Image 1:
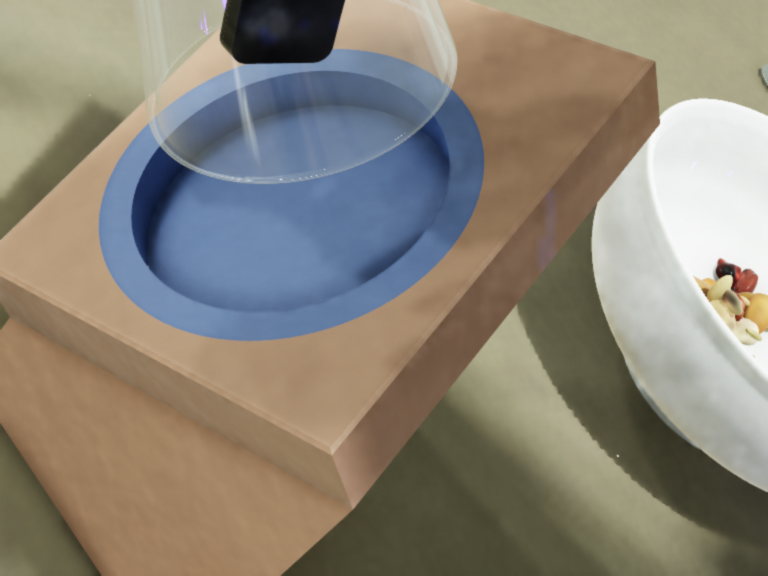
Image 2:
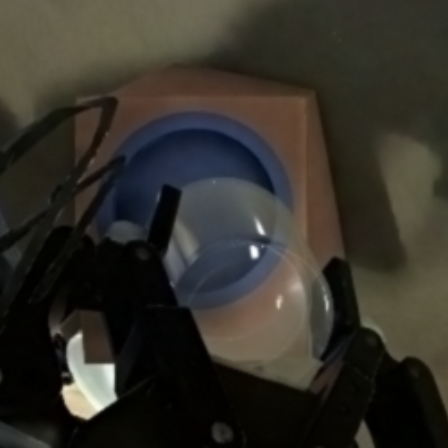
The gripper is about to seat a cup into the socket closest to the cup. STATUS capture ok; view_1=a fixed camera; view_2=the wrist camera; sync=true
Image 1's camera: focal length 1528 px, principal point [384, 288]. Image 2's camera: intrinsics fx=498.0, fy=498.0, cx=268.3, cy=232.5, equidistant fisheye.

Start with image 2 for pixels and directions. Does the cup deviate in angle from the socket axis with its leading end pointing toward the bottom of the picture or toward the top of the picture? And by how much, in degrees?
up, 6°
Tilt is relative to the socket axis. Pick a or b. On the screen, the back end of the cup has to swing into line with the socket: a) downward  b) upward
b
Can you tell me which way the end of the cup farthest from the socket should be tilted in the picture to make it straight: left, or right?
Left
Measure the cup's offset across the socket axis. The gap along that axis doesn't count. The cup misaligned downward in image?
Yes
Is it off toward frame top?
No
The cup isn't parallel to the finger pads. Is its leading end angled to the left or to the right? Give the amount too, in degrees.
right, 2°
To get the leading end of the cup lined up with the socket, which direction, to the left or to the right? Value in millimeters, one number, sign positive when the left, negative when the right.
12.0
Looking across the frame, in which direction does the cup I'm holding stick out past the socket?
To the right.
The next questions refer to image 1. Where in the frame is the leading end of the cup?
[301, 81]
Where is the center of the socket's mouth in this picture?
[288, 183]
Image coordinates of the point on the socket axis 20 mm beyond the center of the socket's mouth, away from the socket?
[267, 123]
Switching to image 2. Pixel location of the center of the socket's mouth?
[194, 211]
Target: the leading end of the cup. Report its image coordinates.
[222, 262]
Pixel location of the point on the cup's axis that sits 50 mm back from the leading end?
[237, 292]
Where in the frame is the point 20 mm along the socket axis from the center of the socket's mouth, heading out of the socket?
[195, 211]
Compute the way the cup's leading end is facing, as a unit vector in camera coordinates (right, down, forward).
[-0.20, -0.16, 0.97]
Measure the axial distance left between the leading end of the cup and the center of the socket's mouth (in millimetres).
8.2 mm
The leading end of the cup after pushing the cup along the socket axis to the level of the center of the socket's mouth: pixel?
[220, 260]
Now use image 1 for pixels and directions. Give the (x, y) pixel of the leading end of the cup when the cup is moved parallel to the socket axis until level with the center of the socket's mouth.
[309, 106]
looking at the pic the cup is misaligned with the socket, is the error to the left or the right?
to the right
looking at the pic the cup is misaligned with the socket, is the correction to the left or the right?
to the left
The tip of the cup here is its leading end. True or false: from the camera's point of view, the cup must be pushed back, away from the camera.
False
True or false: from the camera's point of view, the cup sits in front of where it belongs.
False
